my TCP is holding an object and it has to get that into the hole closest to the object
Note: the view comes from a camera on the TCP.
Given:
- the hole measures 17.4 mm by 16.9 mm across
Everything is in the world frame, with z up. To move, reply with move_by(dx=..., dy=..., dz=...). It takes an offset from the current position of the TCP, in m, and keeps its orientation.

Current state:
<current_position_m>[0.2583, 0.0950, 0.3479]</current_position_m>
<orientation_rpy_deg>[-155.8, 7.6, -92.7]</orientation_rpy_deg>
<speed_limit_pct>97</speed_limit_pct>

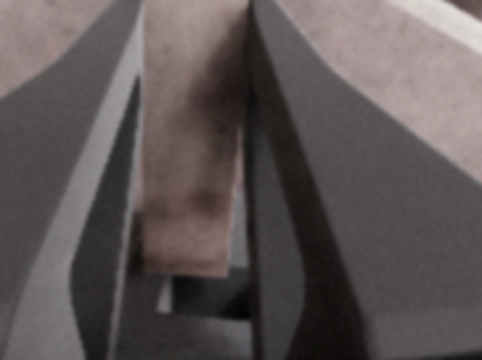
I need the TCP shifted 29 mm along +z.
move_by(dx=0.0000, dy=0.0000, dz=0.0290)
